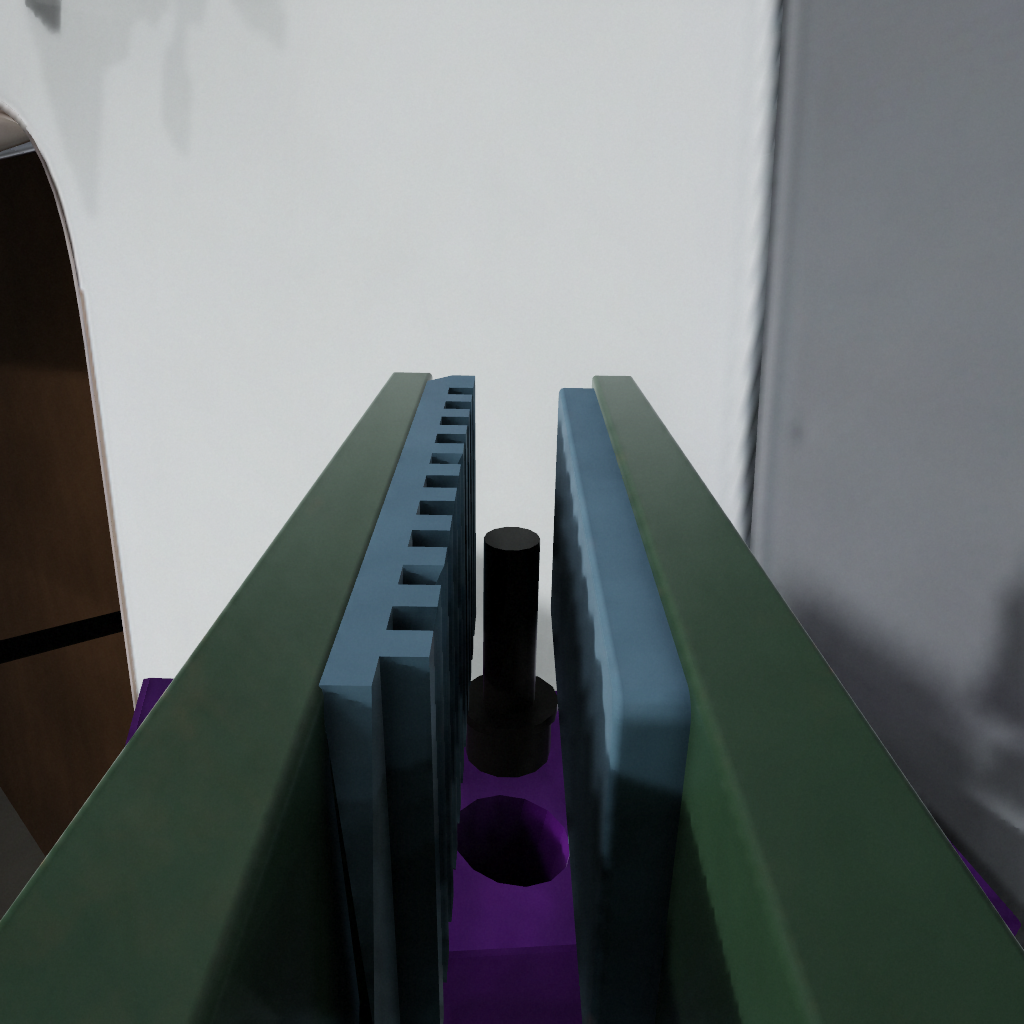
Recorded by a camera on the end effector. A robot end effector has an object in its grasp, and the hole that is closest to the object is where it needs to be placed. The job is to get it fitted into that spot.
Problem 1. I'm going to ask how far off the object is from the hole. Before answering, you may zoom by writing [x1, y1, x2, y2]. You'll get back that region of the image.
[310, 404, 930, 1024]
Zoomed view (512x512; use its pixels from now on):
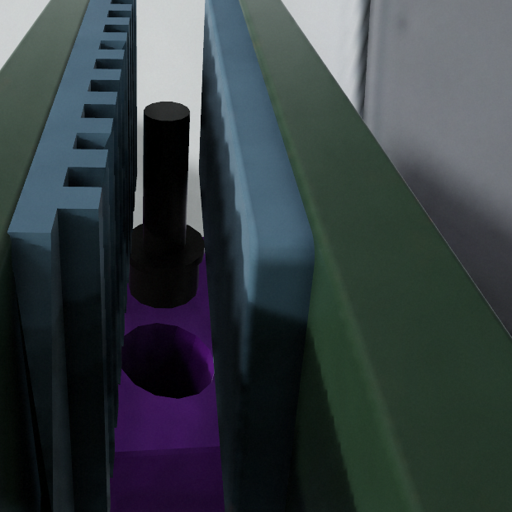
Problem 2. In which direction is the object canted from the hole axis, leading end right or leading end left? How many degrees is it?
Right, 10 degrees
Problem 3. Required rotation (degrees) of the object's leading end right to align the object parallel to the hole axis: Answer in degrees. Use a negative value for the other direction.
-10
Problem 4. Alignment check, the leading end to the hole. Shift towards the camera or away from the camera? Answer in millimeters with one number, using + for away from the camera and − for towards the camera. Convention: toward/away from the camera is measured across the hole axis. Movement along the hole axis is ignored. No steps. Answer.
3.2
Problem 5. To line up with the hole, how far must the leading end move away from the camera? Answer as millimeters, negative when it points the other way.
3.2
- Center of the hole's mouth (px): [166, 358]
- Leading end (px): [163, 285]
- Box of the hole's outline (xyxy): [118, 322, 215, 398]
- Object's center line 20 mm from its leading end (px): [166, 135]
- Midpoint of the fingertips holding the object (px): [165, 82]
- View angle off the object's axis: 51 degrees
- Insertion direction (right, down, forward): [-0.19, 0.90, 0.39]
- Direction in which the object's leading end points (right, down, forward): [-0.02, 0.92, 0.40]
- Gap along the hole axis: 13.8 mm
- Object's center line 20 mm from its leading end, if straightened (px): [198, 139]
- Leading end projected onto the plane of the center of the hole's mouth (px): [142, 370]
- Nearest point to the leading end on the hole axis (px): [188, 274]
